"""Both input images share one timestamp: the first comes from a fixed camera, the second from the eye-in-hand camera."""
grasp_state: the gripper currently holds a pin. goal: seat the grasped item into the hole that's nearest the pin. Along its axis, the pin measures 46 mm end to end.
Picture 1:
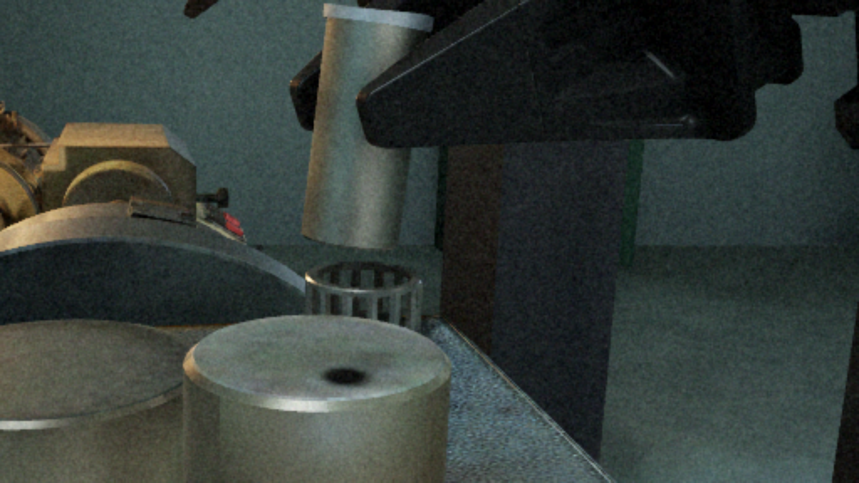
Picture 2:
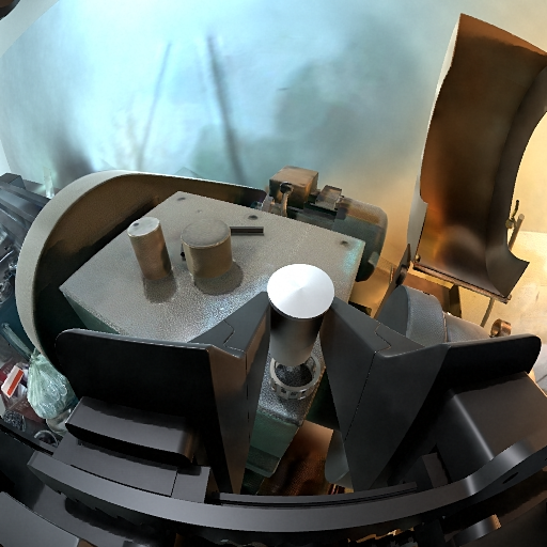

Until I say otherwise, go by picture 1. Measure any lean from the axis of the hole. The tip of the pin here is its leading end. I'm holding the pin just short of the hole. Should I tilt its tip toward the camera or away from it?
Away from the camera.
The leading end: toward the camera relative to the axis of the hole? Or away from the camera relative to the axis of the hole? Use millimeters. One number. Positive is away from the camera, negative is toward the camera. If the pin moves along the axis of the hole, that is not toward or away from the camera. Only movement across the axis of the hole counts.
-6
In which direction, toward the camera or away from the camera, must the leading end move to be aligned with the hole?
away
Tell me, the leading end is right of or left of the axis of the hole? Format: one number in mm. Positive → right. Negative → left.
-3
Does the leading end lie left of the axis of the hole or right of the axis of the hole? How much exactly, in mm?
left, 3 mm
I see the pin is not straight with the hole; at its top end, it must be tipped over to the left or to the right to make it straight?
It must be tipped to the left.
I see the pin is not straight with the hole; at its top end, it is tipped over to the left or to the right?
It is tipped to the right.
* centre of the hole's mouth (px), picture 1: [364, 275]
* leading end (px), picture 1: [349, 240]
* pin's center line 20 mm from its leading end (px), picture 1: [362, 142]
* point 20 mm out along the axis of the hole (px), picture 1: [367, 181]
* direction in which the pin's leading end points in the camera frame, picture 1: [-0.14, 0.98, 0.16]
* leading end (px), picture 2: [290, 347]
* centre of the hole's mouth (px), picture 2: [295, 367]
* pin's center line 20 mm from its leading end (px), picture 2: [294, 326]
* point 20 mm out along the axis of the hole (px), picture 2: [300, 346]
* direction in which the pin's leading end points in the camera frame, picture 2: [-0.03, 0.64, 0.77]
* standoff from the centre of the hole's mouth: 9 mm
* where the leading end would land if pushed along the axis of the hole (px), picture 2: [288, 355]
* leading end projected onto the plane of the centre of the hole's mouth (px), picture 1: [348, 282]
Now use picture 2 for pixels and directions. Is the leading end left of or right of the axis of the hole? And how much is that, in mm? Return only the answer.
left, 4 mm
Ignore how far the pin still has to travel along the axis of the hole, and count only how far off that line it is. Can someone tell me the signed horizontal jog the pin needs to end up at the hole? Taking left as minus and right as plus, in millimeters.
+4 mm
